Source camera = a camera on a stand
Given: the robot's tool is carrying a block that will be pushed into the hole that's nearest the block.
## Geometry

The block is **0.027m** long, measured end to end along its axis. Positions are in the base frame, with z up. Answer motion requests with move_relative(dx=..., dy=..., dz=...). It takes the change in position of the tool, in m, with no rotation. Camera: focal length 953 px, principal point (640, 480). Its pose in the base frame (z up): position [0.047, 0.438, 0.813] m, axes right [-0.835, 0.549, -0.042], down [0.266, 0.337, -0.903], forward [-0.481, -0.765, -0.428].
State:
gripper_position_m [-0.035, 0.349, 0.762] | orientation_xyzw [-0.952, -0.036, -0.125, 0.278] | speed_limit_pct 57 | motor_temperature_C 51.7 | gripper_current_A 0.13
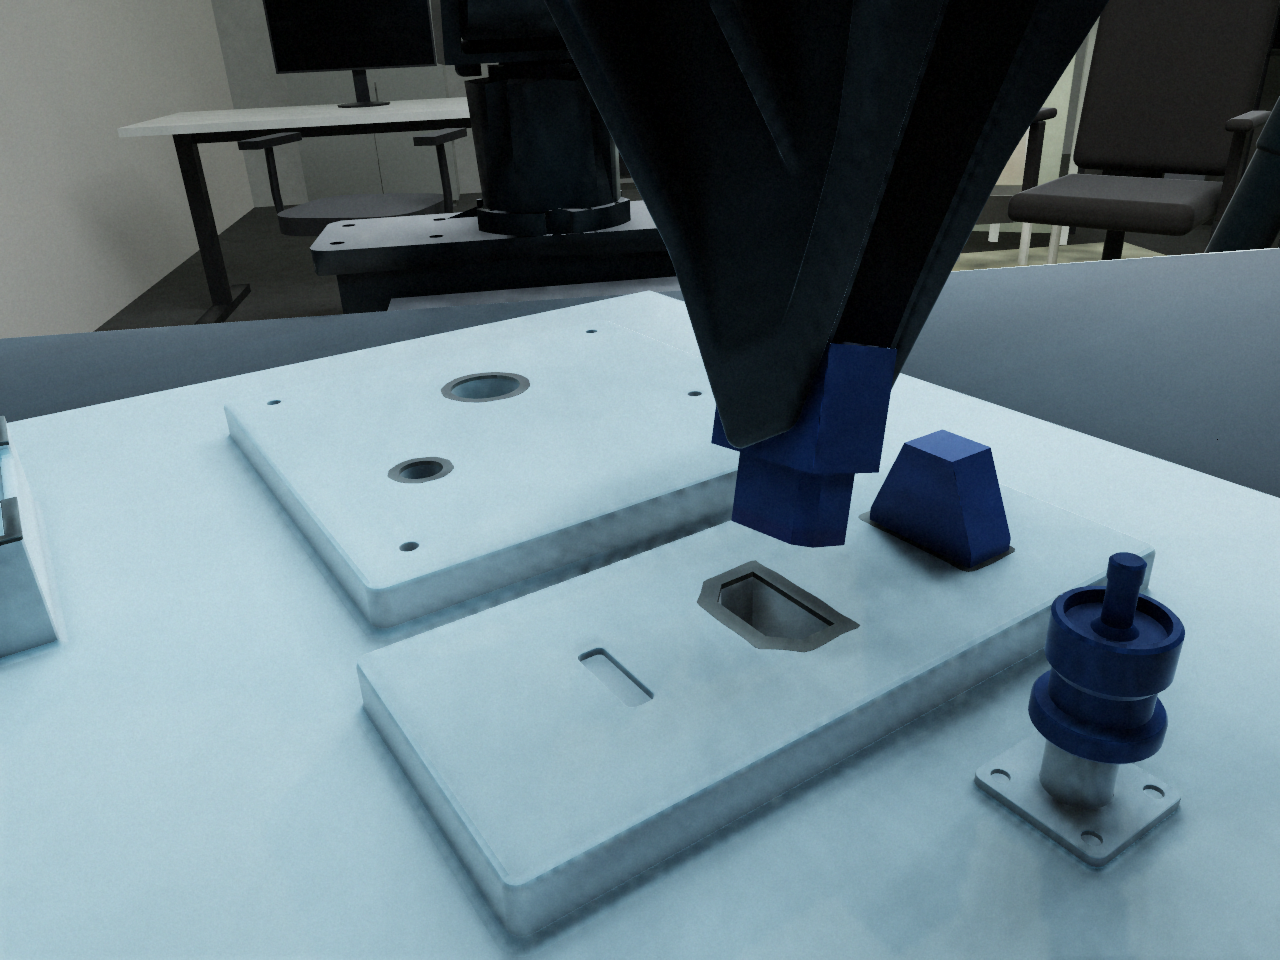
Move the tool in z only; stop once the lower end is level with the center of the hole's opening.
move_relative(dx=0.000, dy=0.000, dz=-0.015)
